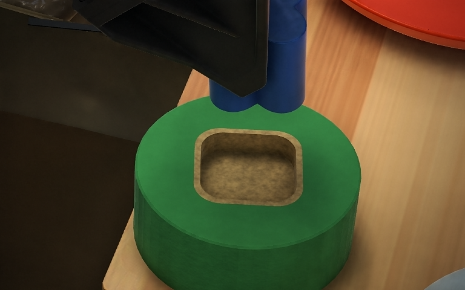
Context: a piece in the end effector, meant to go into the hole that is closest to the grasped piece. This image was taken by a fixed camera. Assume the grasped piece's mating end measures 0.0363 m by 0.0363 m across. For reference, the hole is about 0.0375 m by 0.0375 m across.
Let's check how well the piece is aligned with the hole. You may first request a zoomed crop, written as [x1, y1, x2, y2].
[120, 30, 370, 280]
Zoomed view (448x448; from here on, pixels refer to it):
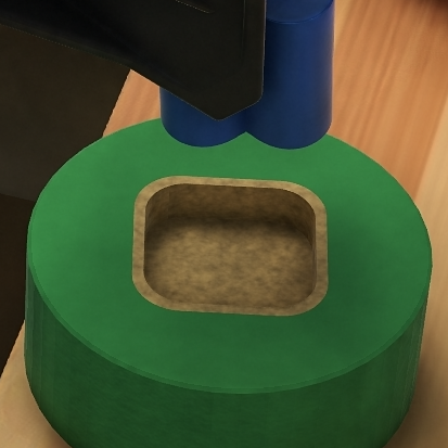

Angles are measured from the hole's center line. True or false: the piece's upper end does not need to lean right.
false

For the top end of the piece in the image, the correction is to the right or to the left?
right

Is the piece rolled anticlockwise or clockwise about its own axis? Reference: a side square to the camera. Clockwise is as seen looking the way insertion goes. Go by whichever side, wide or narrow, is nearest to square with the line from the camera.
Clockwise

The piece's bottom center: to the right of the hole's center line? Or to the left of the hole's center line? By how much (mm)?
Right, 0.9 mm

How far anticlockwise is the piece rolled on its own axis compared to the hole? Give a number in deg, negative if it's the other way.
-2

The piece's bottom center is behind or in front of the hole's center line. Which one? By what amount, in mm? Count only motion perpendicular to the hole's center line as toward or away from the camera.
Behind, 11.5 mm

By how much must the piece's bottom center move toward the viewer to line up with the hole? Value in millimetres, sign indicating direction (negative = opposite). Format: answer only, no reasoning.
11.5

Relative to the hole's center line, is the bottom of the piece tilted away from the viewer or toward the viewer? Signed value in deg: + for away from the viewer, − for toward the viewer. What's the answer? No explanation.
8
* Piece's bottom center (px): [248, 83]
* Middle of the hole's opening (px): [230, 244]
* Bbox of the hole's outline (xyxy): [141, 181, 317, 309]
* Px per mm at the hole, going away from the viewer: 3.2
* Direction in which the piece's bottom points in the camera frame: [0.02, 0.63, 0.78]
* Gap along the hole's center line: 36.4 mm
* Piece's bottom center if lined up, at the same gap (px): [240, 119]
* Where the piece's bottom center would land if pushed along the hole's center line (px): [237, 208]
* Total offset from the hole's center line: 11.5 mm
